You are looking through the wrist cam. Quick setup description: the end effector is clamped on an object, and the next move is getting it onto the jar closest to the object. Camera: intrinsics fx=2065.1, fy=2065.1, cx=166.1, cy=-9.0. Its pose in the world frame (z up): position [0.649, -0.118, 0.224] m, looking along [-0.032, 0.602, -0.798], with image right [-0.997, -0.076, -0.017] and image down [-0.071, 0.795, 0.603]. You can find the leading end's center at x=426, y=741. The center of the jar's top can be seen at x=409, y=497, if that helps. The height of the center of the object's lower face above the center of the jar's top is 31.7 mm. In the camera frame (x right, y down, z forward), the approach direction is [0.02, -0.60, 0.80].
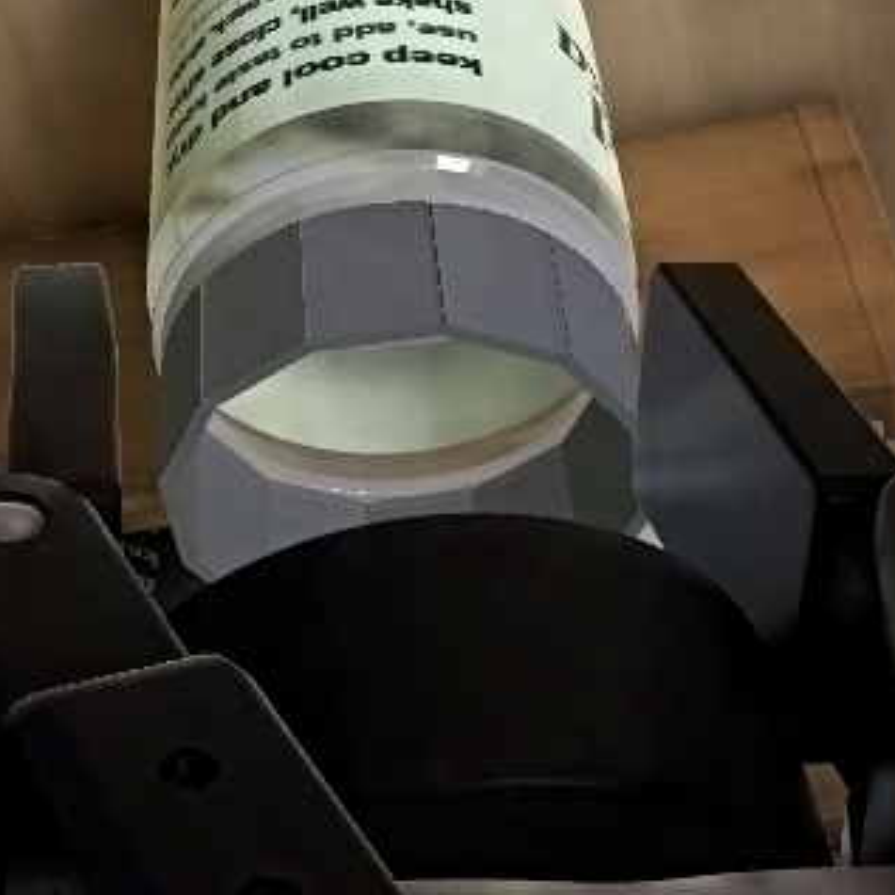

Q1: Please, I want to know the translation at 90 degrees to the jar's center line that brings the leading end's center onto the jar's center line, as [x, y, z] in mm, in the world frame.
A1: [-3.1, 12.3, 0.0]
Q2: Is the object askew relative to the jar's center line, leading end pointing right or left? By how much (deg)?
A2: left, 4 degrees
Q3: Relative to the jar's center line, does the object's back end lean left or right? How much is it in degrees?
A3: right, 4 degrees
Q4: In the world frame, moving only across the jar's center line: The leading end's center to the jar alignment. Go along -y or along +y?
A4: +y
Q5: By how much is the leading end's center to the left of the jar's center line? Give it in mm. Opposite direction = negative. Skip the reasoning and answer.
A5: 0.5
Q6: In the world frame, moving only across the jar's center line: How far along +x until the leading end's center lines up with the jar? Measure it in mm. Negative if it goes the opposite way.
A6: -3.1
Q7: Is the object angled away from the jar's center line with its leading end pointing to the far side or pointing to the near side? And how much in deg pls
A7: far side, 1 degree
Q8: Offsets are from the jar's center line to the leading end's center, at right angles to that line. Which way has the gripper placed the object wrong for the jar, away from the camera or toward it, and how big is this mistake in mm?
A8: Toward the camera, 12.6 mm.
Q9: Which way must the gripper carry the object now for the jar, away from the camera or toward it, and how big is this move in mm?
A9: Away from the camera, 12.6 mm.
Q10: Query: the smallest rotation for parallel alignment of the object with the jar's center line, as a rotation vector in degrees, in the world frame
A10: [-2, 4, 0]
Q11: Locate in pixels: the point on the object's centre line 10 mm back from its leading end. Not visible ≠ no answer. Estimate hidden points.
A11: x=450, y=872
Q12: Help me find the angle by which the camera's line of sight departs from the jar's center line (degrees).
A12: 51 degrees
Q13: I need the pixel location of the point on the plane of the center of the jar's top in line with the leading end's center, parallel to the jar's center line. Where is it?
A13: x=394, y=399
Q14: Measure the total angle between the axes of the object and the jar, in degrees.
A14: 5 degrees
